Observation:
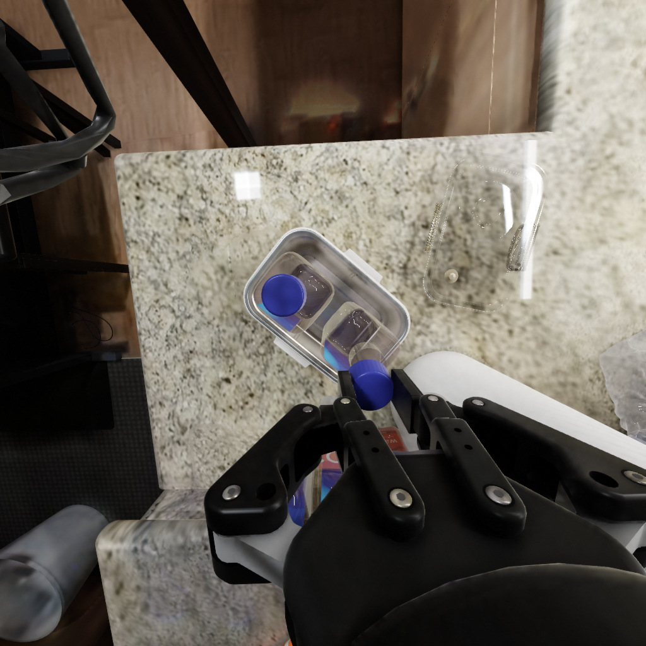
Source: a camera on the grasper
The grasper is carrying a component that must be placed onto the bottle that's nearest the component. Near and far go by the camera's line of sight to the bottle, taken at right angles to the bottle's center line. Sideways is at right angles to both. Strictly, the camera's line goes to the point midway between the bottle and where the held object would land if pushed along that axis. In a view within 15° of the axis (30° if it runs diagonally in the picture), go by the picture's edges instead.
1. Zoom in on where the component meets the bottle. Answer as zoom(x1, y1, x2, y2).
zoom(320, 330, 420, 430)
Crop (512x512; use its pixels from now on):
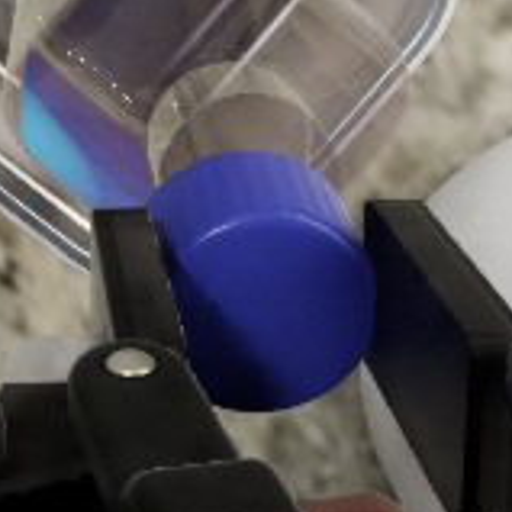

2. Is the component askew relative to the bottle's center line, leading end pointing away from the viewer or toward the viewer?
Toward

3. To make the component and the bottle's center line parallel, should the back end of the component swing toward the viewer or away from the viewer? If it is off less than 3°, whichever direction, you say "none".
Toward

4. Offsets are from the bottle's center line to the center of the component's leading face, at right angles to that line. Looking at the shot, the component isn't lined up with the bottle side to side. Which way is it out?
Left

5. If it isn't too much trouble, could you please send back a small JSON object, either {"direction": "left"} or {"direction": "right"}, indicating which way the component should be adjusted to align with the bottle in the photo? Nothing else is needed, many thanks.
{"direction": "right"}

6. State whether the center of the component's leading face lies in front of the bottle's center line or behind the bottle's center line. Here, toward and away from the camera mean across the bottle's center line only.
Behind

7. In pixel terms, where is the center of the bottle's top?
(249, 181)

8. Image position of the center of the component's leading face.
(241, 250)

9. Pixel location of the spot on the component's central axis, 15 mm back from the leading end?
(262, 311)

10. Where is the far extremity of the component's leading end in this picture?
(281, 337)

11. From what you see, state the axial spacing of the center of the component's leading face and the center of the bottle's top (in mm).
4.6 mm

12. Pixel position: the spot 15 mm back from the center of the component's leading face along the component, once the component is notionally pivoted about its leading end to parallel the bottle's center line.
(258, 292)

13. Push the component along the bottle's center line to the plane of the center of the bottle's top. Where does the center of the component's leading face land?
(236, 238)
